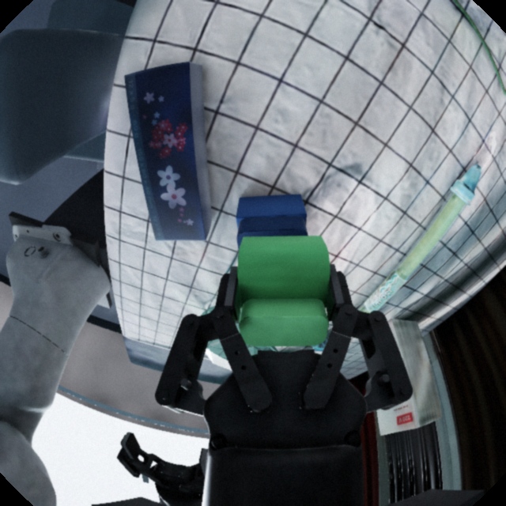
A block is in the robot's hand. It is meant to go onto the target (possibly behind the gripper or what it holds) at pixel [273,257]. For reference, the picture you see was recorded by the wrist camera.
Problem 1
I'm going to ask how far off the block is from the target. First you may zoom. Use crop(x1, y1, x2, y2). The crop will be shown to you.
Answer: crop(180, 190, 350, 360)
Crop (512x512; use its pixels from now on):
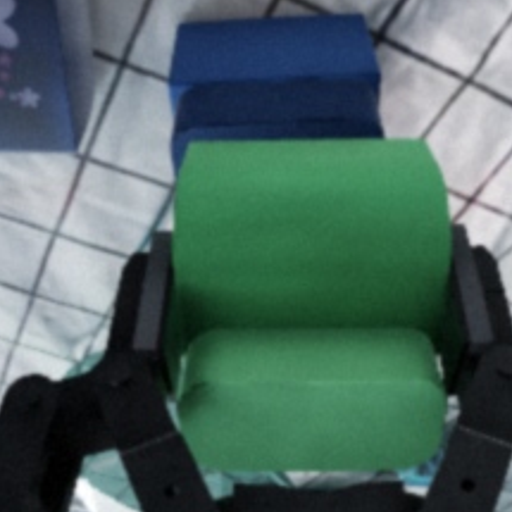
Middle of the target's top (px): (280, 203)
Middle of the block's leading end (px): (307, 244)
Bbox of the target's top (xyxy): [164, 116, 389, 274]
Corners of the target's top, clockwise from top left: (164, 127), (389, 116), (375, 266), (190, 274)
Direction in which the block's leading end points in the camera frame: [0.08, -0.42, 0.91]
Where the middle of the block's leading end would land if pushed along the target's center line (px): (304, 204)
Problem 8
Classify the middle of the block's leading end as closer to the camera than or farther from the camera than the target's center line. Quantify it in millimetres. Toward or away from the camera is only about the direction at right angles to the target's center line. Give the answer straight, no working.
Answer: 1 mm farther
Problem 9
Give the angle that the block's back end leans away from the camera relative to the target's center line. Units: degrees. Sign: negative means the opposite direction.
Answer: -17.9
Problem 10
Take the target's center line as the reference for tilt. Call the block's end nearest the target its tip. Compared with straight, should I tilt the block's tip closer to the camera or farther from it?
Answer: Closer to the camera.
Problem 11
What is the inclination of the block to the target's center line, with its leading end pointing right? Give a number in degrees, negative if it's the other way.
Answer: +1.0
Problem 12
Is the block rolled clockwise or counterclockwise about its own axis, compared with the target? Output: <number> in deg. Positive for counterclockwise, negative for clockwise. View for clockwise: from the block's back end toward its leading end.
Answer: -1.2
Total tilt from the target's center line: 18.0 degrees
